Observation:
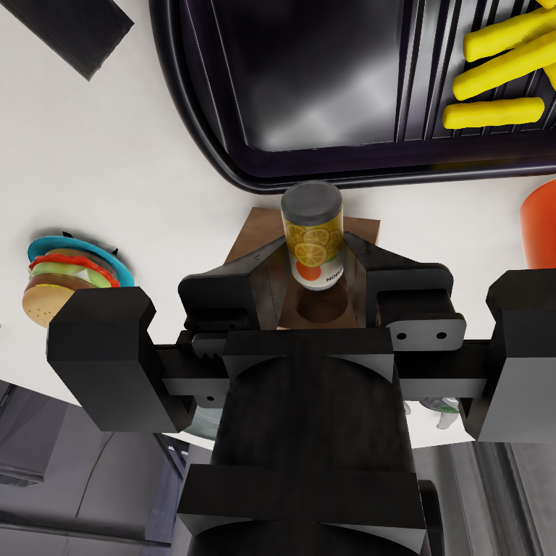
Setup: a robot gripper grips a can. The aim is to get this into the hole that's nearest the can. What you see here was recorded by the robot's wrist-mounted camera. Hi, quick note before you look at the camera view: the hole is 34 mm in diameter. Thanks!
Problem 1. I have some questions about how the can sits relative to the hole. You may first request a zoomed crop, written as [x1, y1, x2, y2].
[200, 190, 410, 400]
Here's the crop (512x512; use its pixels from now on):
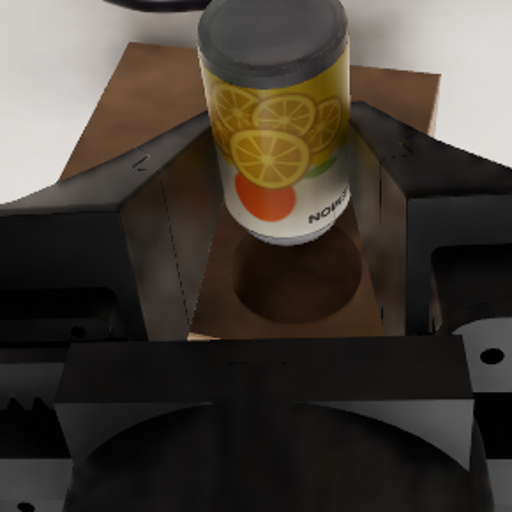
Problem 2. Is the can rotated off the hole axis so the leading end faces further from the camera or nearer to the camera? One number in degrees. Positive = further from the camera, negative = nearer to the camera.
0
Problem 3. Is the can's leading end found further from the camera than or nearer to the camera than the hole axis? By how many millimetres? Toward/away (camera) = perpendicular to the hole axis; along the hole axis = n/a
Nearer, 3.8 mm
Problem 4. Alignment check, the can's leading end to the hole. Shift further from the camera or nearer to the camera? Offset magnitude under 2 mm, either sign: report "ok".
Further
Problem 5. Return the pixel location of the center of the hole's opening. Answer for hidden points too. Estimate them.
[295, 267]
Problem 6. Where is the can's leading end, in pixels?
[288, 205]
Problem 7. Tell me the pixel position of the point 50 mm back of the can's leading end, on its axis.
[271, 33]
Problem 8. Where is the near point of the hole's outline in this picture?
[299, 324]
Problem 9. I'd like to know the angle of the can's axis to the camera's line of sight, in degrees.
40 degrees
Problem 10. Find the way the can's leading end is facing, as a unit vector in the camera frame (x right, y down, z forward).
[0.15, 0.63, 0.76]
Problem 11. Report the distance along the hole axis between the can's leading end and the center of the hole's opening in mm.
29.6 mm
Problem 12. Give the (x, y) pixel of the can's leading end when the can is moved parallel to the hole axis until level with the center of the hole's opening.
[294, 279]
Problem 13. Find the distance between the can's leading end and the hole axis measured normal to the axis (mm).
3.8 mm
